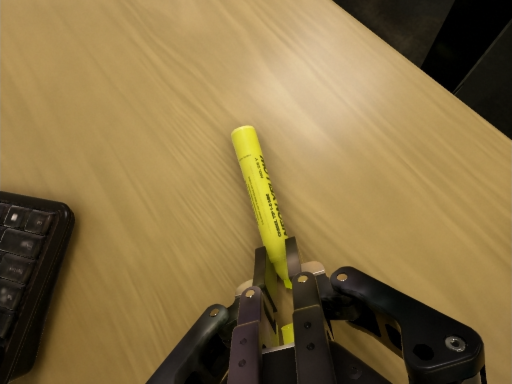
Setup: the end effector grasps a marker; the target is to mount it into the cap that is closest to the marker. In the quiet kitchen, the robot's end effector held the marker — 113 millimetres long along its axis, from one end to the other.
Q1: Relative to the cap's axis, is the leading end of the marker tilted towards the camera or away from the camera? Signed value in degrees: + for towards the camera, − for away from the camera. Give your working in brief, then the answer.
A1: If it were straight, the marker would be seen about 85° from end-on
It's seen about 81° from end-on
Its rear end leans 85 - 81 = 4° towards the camera, so its leading end points away from the camera
So: -4
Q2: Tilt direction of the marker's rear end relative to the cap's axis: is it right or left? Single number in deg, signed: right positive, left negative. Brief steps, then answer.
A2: Leading end at (292, 289)
50 mm back along its center line: (269, 214)
If it were straight, that would be at (270, 214)
The difference has a component of 1.7 px left
At about 1.48 px/mm, that's 1.7 / 1.48 = 1.1 mm
Its rear end leans asin(1.1 / 50) = 1° that way, so its leading end points right
So: -1
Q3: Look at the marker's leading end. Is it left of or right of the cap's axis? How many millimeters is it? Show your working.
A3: Leading end at (292, 289), cap at (292, 325)
Gap along the axis ≈ 19.9 mm
Pushed straight in, it lands at (301, 322)
Its miss has a component of 8.8 px right
Scale that way ≈ 1.63 px/mm
Offset = 8.8 / 1.63 = 5.4 mm
So: right, 5.4 mm
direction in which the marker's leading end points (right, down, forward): [0.28, 0.94, -0.20]
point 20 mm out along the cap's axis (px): (283, 291)
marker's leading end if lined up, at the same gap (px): (283, 292)
